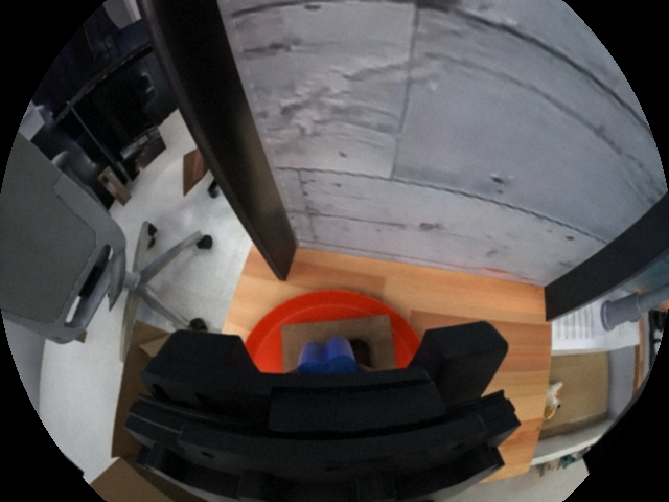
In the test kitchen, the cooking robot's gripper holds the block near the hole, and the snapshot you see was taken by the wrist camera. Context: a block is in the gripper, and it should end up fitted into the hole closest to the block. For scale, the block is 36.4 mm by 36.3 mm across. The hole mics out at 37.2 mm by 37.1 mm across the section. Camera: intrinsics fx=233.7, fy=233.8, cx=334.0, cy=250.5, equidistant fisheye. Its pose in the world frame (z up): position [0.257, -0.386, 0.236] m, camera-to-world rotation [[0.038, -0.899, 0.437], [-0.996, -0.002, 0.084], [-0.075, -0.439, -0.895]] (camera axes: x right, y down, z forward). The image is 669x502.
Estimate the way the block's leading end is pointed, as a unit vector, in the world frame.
[0.37, 0.12, -0.92]

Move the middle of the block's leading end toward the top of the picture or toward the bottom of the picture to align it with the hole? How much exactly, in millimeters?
0.7 mm down

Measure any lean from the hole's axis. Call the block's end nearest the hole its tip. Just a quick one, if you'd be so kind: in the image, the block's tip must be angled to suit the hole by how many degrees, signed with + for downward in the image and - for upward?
+22°

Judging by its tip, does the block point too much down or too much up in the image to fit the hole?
up

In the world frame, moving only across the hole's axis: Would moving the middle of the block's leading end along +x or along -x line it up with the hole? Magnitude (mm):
0.1 mm -x

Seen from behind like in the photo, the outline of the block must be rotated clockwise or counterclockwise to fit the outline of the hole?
clockwise
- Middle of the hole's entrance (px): [349, 361]
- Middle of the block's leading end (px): [328, 361]
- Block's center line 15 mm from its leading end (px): [328, 369]
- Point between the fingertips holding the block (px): [329, 370]
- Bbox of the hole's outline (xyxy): [324, 337, 374, 385]
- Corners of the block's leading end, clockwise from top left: [298, 343], [347, 333], [357, 376], [310, 385]
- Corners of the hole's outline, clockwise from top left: [324, 341], [369, 337], [374, 380], [328, 385]
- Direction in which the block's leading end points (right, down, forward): [-0.04, 0.08, 1.00]

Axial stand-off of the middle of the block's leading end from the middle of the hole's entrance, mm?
Can't tell exactly when looking along the axis: about 12 to 33 mm. A side view would help.
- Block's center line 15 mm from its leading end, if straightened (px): [326, 361]
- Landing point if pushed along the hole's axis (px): [331, 360]
